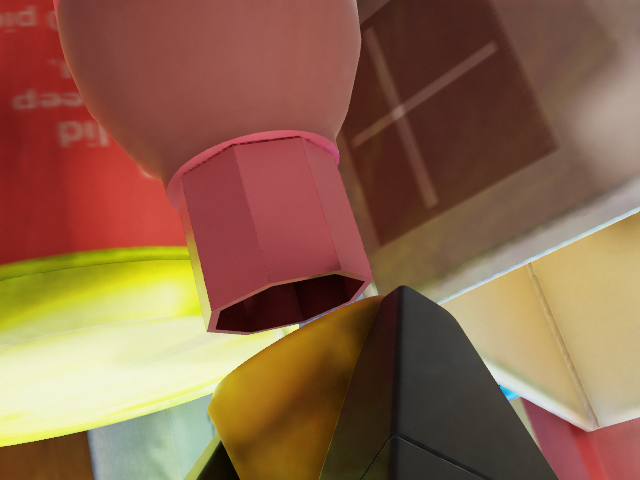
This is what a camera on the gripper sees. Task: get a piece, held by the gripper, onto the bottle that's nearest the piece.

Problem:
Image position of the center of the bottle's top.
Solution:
(289, 305)
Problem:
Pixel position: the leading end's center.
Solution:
(302, 345)
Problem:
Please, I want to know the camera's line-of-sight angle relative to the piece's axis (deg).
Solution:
81
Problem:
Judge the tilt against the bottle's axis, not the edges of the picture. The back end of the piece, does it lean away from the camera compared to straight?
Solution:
Yes
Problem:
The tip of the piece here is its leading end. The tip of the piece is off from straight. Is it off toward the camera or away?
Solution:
toward
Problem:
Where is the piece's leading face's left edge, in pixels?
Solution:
(206, 398)
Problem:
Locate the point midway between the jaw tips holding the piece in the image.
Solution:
(337, 354)
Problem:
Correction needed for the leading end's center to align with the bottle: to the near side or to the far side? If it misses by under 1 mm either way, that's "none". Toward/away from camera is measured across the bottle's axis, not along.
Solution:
Far side
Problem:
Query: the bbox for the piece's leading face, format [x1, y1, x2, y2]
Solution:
[204, 289, 395, 398]
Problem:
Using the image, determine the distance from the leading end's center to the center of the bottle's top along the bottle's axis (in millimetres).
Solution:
7.7
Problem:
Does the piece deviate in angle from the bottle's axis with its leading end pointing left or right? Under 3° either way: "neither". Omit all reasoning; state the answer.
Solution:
Left
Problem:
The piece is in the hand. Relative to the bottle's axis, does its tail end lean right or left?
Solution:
Right
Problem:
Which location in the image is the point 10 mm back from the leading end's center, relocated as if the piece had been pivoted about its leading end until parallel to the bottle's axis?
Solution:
(320, 409)
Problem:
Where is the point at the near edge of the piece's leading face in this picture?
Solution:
(298, 325)
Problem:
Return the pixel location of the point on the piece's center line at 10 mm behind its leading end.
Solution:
(334, 404)
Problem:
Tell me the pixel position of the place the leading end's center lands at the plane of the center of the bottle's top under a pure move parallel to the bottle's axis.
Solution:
(290, 299)
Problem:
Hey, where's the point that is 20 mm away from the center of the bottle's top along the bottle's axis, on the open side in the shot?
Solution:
(323, 427)
